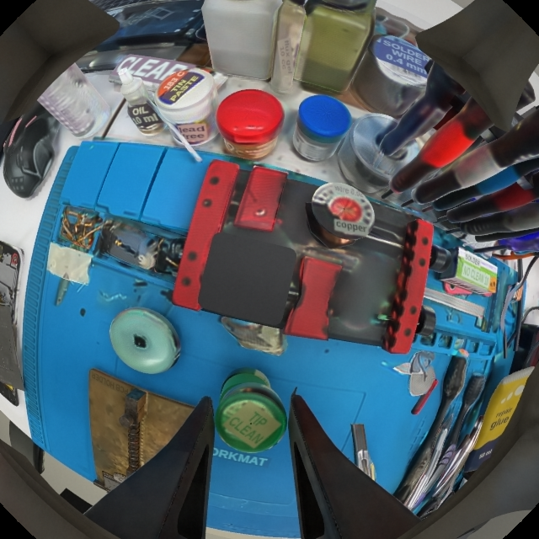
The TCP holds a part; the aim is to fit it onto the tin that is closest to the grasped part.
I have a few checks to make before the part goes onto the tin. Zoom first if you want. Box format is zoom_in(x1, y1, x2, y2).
zoom_in(190, 360, 300, 470)
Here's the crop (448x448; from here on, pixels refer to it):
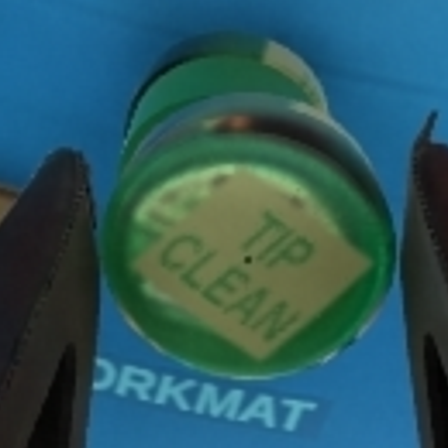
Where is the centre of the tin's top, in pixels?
(222, 187)
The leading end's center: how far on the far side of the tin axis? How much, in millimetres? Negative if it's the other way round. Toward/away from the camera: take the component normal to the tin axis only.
-2.2
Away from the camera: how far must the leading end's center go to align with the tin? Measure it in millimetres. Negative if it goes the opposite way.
+2.2
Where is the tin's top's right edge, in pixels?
(329, 195)
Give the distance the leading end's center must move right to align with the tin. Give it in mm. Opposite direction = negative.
-3.5
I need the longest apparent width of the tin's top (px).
214 px
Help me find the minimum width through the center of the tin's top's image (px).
176 px
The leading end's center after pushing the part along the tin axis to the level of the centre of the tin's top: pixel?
(252, 175)
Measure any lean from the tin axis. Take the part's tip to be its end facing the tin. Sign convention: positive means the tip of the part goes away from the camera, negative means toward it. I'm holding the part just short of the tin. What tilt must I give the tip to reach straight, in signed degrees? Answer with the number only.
-13.9
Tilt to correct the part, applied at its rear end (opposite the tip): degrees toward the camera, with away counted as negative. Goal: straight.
-13.9°
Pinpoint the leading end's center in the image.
(250, 214)
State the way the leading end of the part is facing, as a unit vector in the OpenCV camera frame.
[-0.05, 0.30, 0.95]
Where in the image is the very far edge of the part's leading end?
(241, 327)
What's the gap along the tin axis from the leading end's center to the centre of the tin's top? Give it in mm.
10.1 mm
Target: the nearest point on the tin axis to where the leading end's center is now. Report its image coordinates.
(218, 227)
